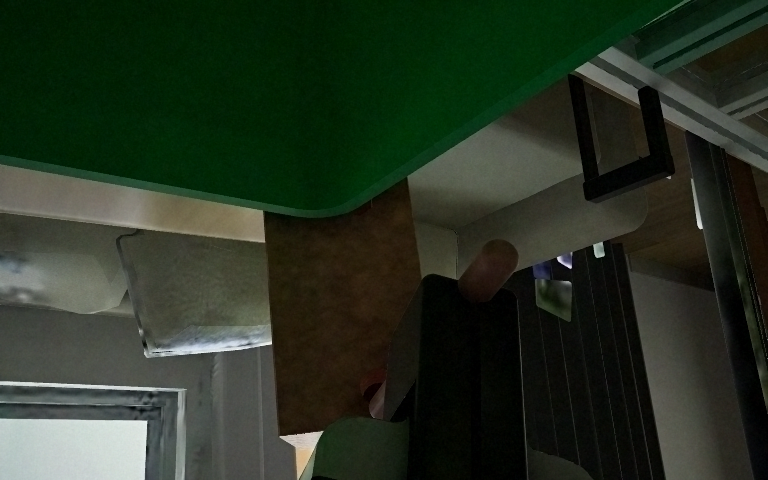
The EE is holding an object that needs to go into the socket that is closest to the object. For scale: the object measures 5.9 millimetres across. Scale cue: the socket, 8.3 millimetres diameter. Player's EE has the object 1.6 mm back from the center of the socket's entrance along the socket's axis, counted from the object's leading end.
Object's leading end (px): [379, 410]
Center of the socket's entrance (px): [378, 386]
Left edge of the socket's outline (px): [360, 386]
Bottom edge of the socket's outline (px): [378, 405]
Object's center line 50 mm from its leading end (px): [465, 301]
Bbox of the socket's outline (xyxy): [360, 367, 397, 405]
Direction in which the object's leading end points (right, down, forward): [-0.28, 0.54, 0.79]
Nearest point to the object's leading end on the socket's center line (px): [378, 385]
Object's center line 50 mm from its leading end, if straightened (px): [379, 373]
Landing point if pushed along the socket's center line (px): [379, 411]
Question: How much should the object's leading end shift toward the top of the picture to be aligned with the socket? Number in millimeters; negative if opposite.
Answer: +5.5
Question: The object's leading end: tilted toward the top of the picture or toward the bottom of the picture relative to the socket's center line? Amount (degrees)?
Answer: Down, 14°
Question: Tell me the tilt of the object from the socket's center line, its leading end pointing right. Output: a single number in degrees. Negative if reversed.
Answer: -16
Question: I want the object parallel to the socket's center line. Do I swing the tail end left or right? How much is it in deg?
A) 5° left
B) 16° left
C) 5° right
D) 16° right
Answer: B
